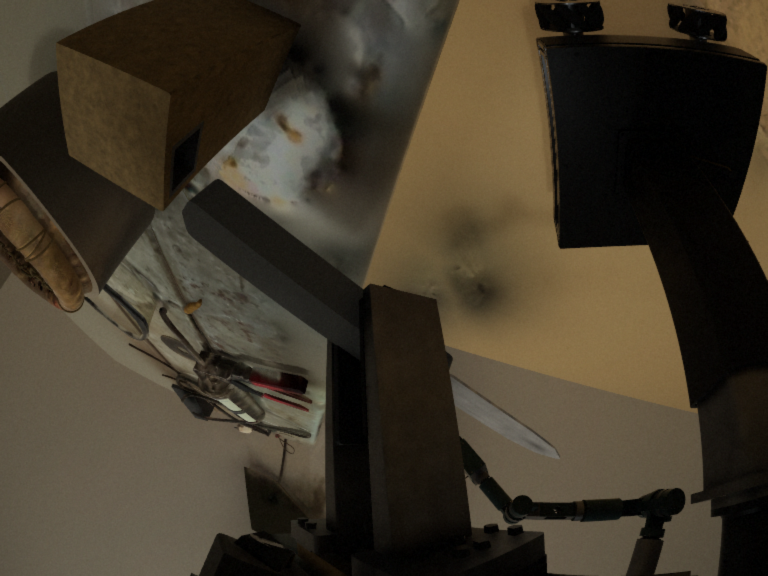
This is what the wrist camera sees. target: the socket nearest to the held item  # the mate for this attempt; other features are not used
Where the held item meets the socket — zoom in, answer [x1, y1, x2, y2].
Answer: [80, 40, 430, 390]
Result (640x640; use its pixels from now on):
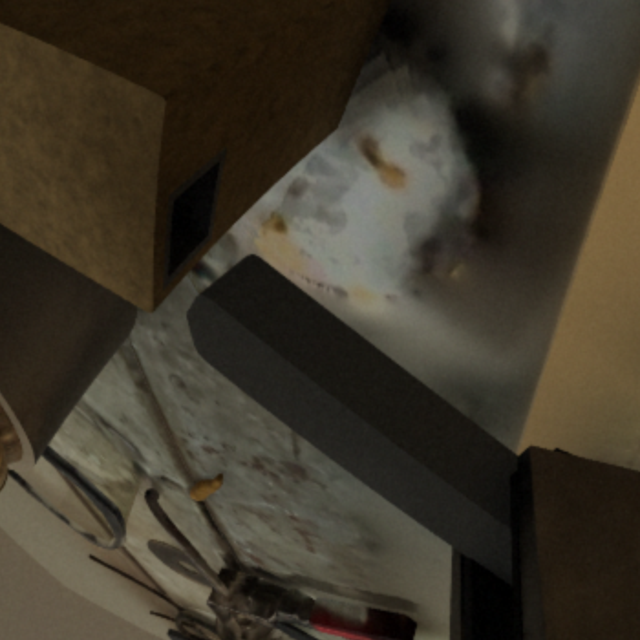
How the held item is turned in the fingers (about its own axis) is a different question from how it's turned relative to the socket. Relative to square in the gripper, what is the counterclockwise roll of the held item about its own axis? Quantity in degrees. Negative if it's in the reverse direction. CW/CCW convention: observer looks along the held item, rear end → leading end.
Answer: 2
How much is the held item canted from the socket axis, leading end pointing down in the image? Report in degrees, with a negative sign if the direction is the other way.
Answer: -8
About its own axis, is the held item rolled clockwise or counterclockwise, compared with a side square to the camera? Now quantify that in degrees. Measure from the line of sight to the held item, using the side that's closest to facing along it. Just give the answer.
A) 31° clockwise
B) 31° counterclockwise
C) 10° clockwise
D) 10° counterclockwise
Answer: A
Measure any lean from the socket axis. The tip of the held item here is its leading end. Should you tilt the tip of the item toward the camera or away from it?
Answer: toward
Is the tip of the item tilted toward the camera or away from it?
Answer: away
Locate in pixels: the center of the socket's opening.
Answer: [192, 219]
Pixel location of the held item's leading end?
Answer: [210, 294]
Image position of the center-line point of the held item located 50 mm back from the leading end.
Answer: [437, 469]
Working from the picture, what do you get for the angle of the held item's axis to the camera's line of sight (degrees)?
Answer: 67°
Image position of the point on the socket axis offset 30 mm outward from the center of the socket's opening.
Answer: [332, 296]
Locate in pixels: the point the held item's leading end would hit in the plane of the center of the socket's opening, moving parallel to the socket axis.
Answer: [163, 267]
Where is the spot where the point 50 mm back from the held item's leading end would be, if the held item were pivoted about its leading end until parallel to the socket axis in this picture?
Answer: [457, 431]
